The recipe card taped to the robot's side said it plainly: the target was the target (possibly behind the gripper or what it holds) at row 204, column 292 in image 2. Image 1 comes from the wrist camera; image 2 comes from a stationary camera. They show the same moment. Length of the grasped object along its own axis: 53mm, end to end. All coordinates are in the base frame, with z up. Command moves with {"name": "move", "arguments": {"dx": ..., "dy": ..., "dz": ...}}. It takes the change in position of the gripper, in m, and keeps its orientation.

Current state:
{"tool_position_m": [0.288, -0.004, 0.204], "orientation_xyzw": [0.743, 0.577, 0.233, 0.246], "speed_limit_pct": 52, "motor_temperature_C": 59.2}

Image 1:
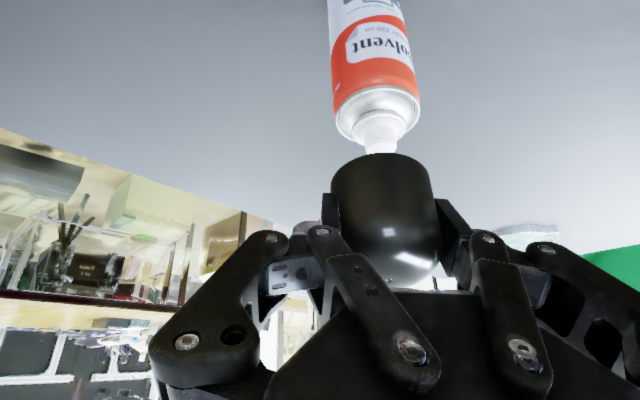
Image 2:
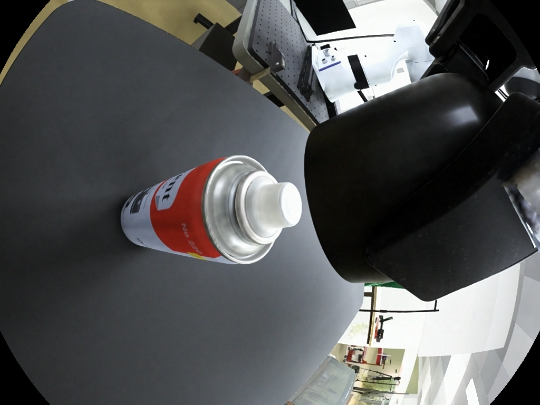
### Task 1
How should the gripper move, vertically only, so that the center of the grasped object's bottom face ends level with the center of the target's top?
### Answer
{"name": "move", "arguments": {"dx": 0.000, "dy": 0.000, "dz": -0.025}}
